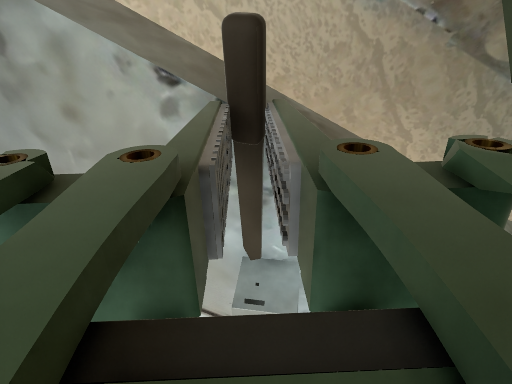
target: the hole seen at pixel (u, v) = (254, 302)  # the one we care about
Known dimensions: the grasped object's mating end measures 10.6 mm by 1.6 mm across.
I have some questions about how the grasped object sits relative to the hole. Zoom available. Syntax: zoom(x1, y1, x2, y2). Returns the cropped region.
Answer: zoom(170, 210, 290, 330)
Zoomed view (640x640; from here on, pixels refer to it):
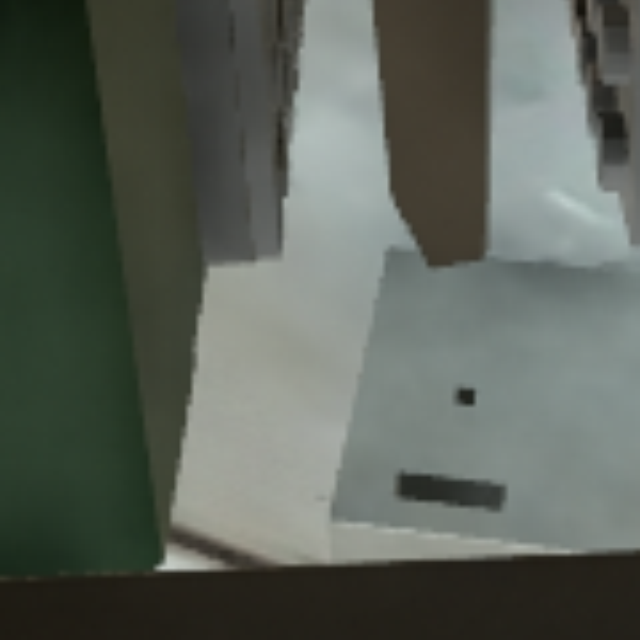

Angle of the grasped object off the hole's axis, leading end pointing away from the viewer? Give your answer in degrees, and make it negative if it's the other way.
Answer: -1

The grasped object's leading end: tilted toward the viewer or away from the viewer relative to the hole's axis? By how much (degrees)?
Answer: Toward, 1 degree
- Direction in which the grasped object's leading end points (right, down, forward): [0.02, 0.78, 0.63]
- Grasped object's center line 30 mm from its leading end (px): (432, 61)

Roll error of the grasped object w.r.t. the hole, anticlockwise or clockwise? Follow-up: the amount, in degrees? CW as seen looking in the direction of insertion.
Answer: Clockwise, 11 degrees
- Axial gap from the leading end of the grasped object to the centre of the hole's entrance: 27.0 mm

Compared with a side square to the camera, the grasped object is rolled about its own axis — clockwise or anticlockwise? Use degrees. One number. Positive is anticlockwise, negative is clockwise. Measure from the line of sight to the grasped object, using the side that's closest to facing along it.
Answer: -21
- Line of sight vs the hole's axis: 31 degrees
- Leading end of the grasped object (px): (440, 266)
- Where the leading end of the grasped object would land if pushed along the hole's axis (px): (446, 412)
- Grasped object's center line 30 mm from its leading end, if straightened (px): (431, 65)
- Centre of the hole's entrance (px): (449, 491)

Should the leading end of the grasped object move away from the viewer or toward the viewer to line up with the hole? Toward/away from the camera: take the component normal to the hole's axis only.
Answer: Toward

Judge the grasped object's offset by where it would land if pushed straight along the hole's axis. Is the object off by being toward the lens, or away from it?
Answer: Away from the lens, 10.0 mm.
